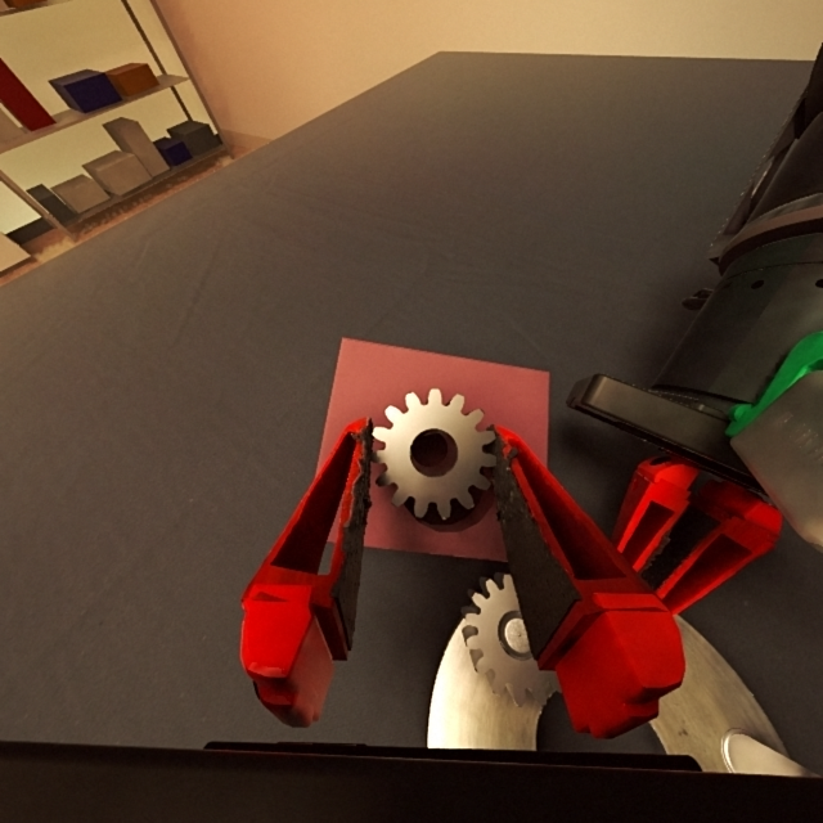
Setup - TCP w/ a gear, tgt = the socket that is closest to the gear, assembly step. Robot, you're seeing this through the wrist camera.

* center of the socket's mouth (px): [448, 478]
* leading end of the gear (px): [429, 448]
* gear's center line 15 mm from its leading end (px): [431, 450]
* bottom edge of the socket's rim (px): [450, 532]
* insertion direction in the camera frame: [-0.11, 0.20, 0.97]
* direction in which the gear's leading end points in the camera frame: [0.01, 0.08, 1.00]
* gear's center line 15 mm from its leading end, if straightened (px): [436, 445]
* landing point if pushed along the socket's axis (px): [426, 449]
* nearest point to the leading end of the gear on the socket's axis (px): [453, 479]
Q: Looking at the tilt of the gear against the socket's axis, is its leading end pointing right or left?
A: right
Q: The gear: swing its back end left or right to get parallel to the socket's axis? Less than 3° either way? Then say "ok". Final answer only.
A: right
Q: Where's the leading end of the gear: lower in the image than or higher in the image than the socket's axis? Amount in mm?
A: 12.6 mm higher
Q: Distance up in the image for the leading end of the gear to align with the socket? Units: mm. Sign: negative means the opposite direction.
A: -12.6
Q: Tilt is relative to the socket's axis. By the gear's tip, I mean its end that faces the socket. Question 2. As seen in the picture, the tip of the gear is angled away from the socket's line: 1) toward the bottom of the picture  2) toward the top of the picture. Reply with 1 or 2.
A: 2
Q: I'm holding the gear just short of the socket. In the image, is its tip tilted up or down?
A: Up
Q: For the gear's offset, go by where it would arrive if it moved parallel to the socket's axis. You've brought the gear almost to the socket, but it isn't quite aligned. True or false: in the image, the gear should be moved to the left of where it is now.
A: False
